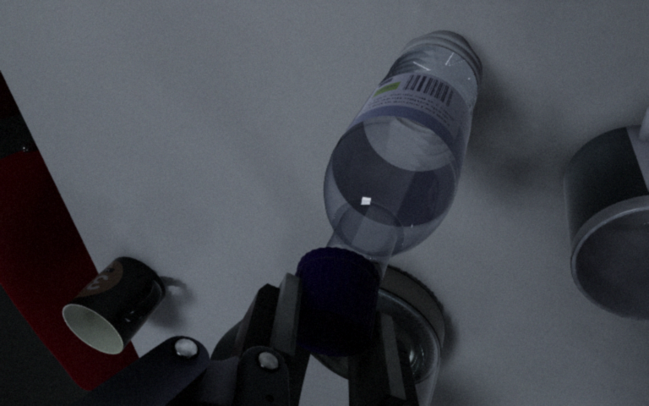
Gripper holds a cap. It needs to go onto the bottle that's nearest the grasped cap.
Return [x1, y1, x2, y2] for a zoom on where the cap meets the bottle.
[180, 136, 450, 406]
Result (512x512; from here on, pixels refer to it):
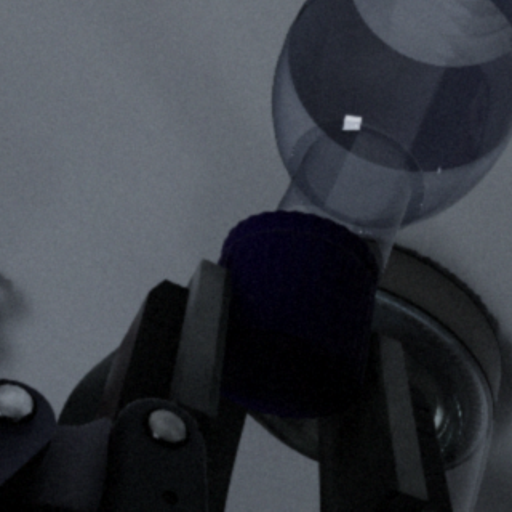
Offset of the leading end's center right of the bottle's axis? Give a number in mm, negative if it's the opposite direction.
-3.4
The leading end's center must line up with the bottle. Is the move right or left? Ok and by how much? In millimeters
3.4 mm right
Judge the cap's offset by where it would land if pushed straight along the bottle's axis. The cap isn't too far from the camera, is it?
No, it isn't.
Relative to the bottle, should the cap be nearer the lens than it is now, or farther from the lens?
Farther
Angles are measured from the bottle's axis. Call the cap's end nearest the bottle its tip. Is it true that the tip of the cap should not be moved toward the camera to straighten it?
Yes
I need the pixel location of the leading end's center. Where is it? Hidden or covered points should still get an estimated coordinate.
(300, 259)
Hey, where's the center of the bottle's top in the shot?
(354, 182)
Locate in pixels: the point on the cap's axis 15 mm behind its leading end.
(286, 327)
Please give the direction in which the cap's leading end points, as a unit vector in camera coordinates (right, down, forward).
[0.20, -0.70, 0.69]
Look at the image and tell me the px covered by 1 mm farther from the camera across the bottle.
3.4
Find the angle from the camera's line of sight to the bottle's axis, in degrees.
41
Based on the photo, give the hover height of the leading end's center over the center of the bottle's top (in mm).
31.8
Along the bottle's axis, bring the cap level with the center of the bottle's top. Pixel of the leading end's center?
(347, 161)
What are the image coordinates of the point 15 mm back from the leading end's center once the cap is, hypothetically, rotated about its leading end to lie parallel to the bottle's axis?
(274, 316)
